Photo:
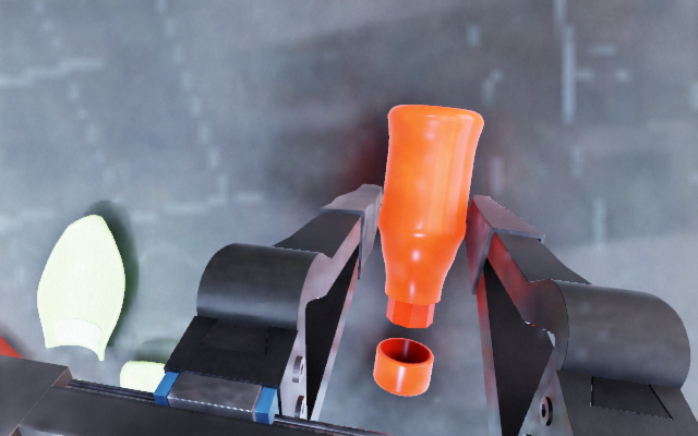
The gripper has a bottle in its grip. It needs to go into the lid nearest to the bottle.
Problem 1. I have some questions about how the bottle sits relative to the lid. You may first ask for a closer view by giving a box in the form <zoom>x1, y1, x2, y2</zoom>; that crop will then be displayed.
<zoom>310, 156, 590, 436</zoom>
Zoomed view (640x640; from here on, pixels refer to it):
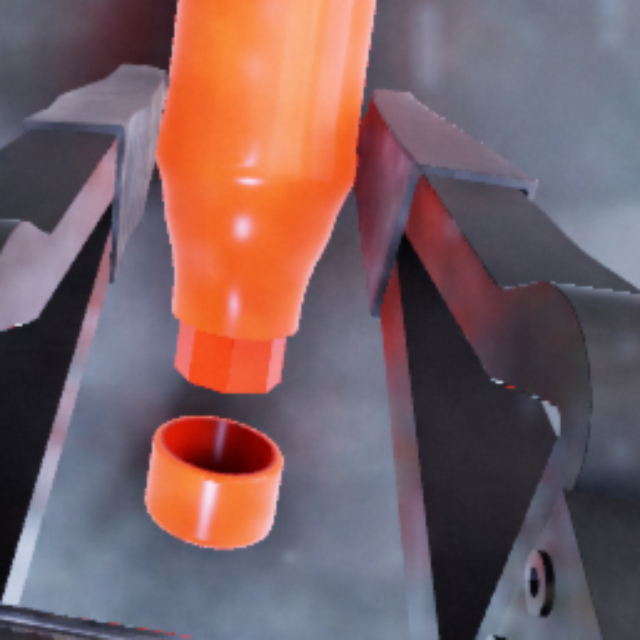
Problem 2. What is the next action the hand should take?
Shift the bottle 2.1 mm to the far side. Then push it straight in.
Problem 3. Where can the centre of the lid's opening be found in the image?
(218, 445)
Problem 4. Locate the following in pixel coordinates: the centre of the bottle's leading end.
(227, 373)
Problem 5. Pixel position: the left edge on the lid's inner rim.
(163, 434)
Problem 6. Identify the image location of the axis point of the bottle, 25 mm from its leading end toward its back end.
(247, 214)
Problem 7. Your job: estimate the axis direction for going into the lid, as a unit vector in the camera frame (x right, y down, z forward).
[-0.12, 0.97, 0.20]
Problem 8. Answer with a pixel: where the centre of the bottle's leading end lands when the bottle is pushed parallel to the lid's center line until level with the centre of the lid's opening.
(215, 451)
